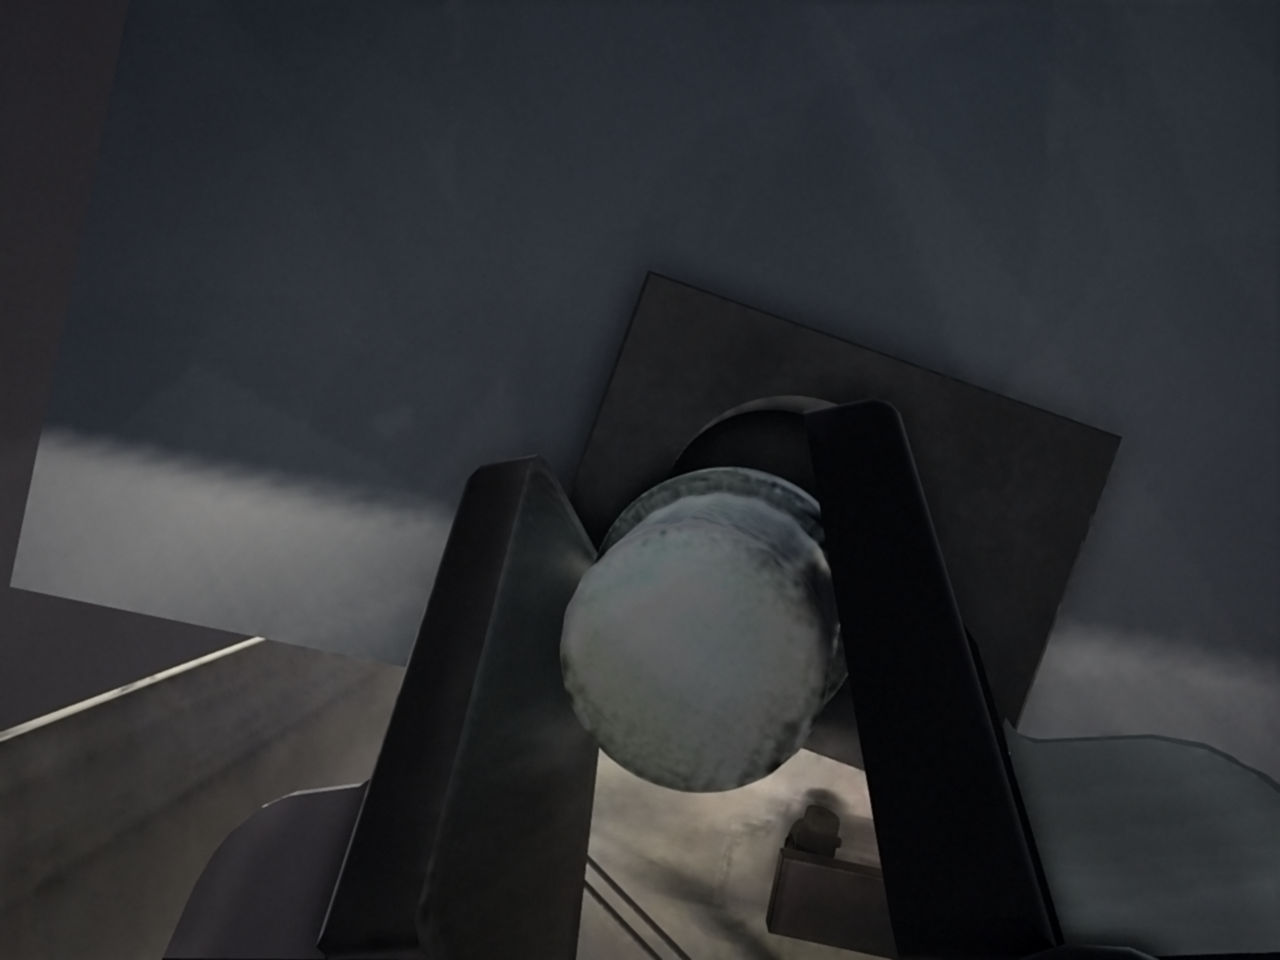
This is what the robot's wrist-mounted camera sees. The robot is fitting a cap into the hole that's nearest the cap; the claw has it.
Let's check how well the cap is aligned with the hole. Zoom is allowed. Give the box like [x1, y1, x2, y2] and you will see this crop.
[470, 200, 1110, 840]
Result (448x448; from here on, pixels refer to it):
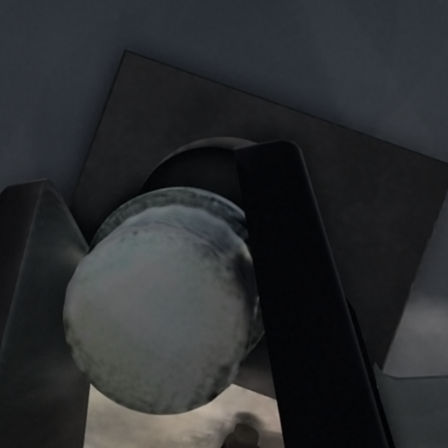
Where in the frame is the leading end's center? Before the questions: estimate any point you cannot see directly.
x=181, y=274
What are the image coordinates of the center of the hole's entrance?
x=223, y=228
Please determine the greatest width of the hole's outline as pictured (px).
185 px
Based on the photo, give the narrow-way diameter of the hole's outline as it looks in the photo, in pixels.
183 px
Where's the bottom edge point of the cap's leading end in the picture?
x=182, y=361
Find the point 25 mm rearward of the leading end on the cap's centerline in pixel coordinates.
x=152, y=324
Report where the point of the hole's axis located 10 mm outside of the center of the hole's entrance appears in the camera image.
x=235, y=232
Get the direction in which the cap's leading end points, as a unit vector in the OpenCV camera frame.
[0.23, -0.06, 0.97]
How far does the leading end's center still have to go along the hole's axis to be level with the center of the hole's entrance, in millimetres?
Can't tell exactly from nearly end-on: roughly 0 to 10 mm. A side view would help.
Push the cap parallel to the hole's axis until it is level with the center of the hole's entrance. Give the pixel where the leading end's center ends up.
x=178, y=270
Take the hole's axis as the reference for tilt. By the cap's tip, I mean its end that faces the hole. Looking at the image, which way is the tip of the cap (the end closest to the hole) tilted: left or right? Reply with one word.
right
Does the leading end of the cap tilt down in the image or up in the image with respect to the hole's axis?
up
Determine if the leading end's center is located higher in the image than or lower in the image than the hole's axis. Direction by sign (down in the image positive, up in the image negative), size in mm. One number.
6.4
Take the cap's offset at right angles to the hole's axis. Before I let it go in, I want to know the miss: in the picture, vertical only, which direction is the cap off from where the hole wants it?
Down
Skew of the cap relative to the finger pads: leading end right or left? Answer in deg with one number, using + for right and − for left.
-1
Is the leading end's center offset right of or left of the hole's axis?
left
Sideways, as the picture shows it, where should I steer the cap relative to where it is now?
Further right
